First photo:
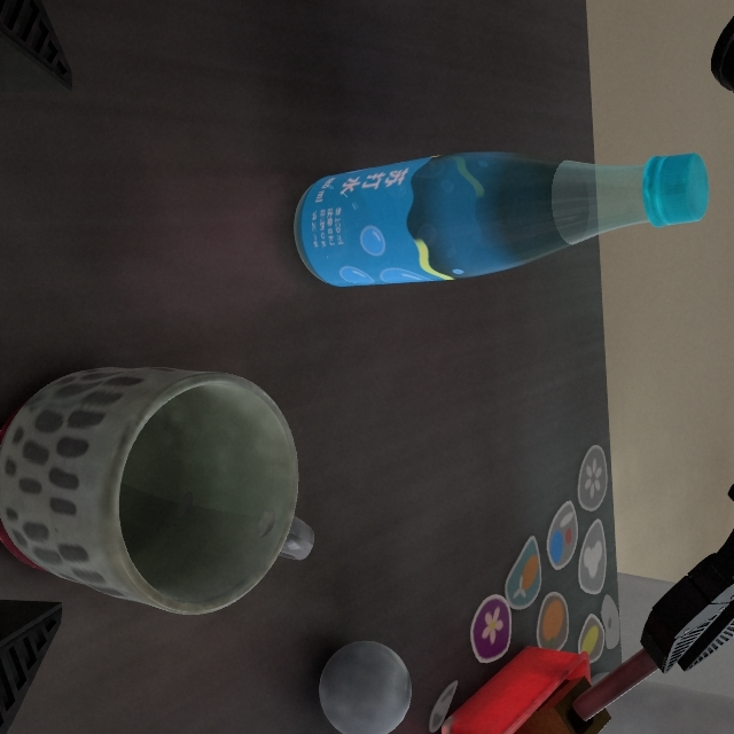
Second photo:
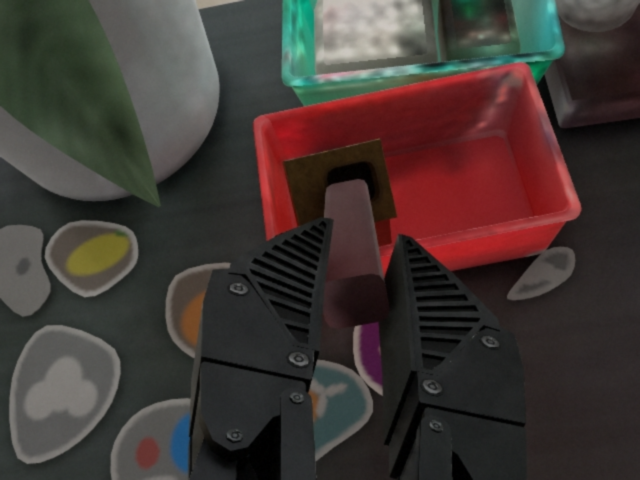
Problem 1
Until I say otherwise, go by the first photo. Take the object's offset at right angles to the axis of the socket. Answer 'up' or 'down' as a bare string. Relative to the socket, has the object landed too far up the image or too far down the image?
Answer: up

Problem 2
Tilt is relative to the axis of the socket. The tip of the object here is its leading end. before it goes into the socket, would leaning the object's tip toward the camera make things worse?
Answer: yes

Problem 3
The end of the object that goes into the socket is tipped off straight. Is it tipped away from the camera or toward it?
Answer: toward

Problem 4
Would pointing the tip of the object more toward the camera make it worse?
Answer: Yes

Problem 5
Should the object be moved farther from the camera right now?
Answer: No

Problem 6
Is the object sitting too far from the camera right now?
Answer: Yes

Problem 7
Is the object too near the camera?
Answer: No

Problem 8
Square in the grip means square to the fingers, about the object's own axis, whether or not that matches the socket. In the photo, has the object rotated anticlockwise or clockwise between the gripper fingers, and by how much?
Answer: It has rotated 24° anticlockwise between the fingers.

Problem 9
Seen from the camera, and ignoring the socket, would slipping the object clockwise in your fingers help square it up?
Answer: Yes

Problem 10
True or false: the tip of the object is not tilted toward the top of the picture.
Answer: True

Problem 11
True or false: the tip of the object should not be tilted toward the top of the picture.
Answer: False

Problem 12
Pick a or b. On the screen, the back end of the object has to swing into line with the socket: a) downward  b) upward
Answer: a
